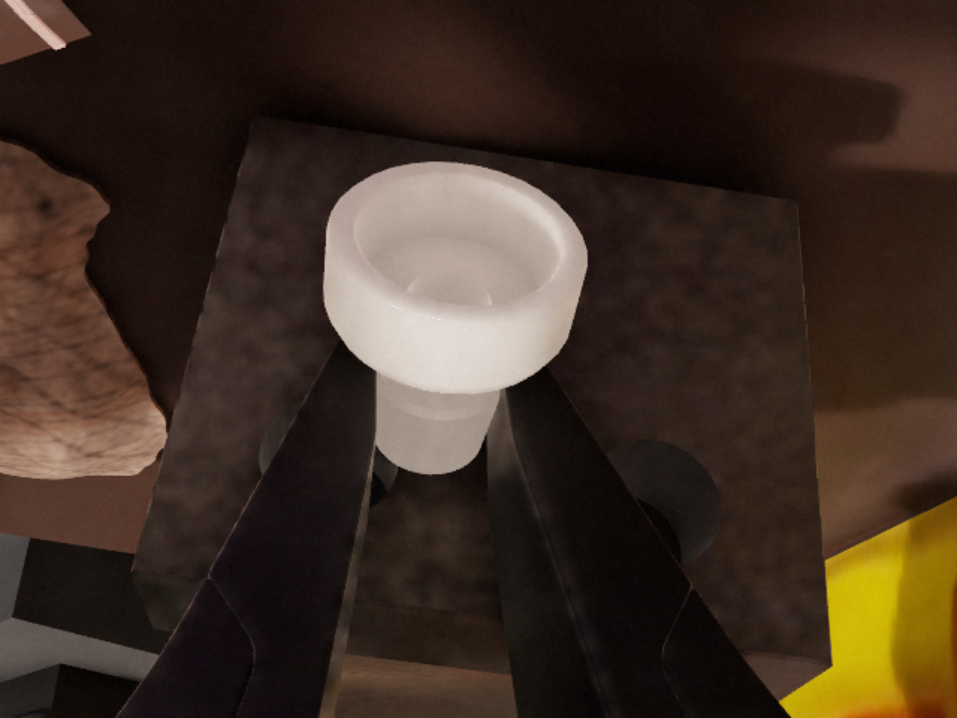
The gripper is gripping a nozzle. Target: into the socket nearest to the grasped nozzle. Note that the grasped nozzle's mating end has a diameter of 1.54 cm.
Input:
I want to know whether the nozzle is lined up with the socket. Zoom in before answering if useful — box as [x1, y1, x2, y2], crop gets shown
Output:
[40, 90, 560, 610]
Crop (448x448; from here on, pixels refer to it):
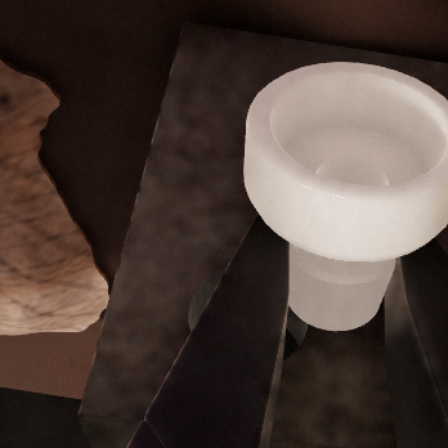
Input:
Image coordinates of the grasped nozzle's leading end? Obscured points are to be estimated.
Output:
(332, 298)
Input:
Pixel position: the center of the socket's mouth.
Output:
(249, 314)
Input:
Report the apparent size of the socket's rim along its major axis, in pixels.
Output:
121 px
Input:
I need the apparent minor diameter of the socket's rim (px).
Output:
108 px
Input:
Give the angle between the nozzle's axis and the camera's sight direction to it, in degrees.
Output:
42°
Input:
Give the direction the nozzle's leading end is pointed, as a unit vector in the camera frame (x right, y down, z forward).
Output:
[-0.14, 0.72, 0.68]
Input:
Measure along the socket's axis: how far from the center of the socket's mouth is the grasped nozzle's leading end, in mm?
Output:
10.5 mm
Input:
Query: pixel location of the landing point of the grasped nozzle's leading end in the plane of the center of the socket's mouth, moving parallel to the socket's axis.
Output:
(326, 332)
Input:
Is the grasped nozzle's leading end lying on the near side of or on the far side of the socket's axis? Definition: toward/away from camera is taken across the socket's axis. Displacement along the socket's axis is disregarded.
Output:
Near side
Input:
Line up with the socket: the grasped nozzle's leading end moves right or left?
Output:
Left
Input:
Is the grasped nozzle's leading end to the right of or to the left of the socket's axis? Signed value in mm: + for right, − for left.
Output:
10.8
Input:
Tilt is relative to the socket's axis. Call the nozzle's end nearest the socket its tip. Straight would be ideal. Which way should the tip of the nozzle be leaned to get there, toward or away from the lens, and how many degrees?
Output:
Away from the lens, 16°
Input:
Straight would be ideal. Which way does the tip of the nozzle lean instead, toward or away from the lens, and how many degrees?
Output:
Toward the lens, 16°
